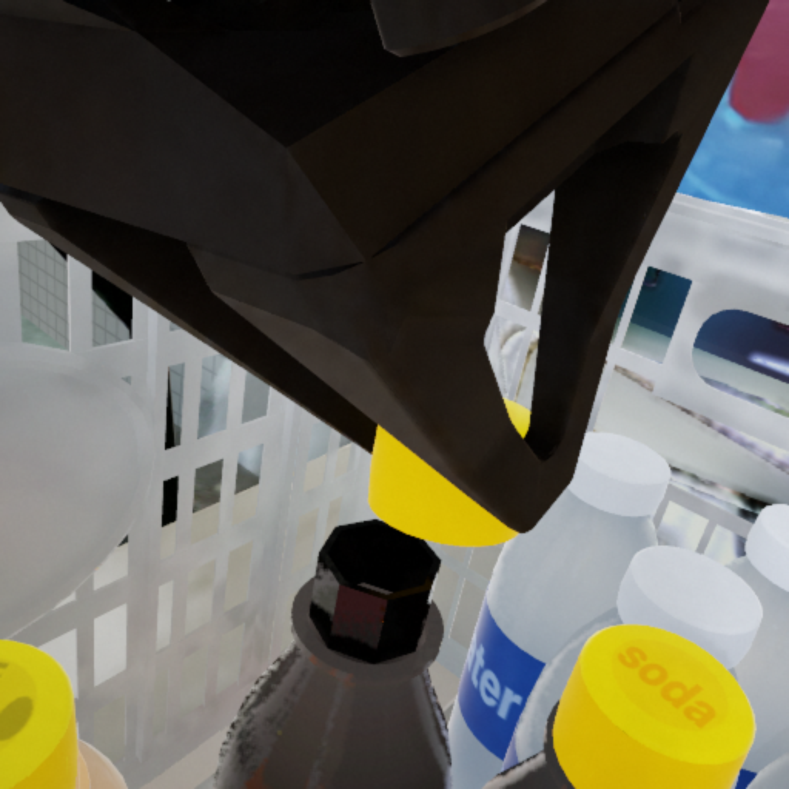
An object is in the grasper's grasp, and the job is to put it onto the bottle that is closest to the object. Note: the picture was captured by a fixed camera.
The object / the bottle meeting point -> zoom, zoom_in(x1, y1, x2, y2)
zoom_in(230, 370, 620, 760)
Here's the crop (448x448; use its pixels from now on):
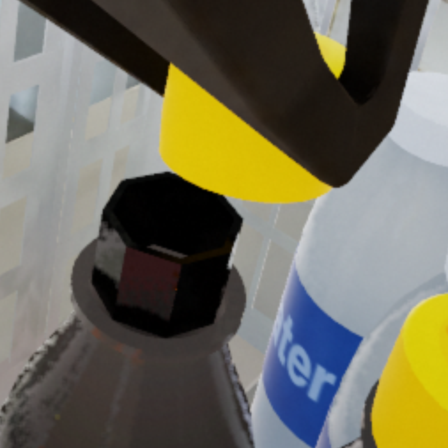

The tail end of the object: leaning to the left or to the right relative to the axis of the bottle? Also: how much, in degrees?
3° left

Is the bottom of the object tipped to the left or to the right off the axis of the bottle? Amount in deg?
3° right

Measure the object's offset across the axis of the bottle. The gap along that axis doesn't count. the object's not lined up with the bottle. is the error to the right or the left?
to the right

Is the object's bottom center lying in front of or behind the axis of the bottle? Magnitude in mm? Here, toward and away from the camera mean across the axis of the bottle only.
0.5 mm in front

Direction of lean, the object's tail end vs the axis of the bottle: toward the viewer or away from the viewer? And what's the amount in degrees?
9° away

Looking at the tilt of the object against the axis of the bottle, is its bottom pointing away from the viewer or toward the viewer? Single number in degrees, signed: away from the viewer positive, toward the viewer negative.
-9

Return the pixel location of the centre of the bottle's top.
(173, 214)

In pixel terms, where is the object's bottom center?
(247, 158)

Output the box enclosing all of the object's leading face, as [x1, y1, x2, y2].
[158, 122, 336, 203]

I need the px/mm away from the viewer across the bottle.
3.9

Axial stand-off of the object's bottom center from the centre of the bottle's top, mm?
14.1 mm
